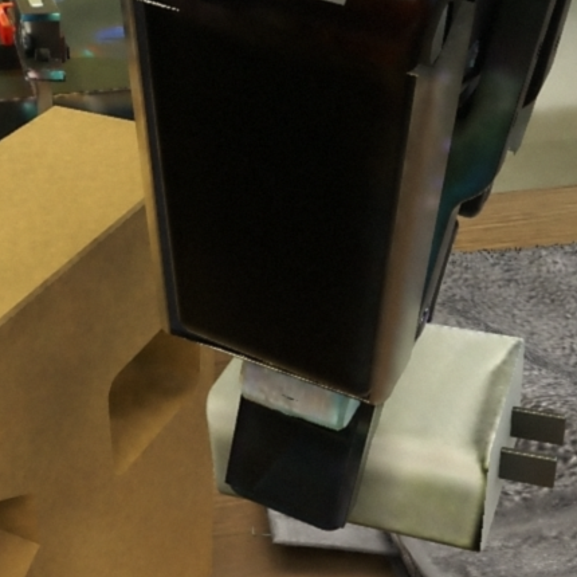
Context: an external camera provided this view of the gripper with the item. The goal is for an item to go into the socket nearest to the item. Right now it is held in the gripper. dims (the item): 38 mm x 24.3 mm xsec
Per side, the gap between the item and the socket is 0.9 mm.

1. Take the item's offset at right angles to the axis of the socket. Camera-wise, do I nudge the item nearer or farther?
farther

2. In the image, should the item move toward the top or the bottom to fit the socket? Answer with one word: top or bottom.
bottom

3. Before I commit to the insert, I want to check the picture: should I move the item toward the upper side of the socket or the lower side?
Move it toward the lower side in the picture.

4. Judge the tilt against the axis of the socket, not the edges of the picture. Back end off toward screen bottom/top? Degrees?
Toward screen top, 6°

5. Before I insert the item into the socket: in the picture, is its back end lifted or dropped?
Lifted

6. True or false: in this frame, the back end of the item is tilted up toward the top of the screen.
True

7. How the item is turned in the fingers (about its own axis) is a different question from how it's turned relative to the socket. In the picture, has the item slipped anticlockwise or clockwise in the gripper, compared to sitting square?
anticlockwise

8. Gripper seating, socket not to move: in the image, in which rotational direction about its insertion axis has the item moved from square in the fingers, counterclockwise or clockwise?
Counterclockwise
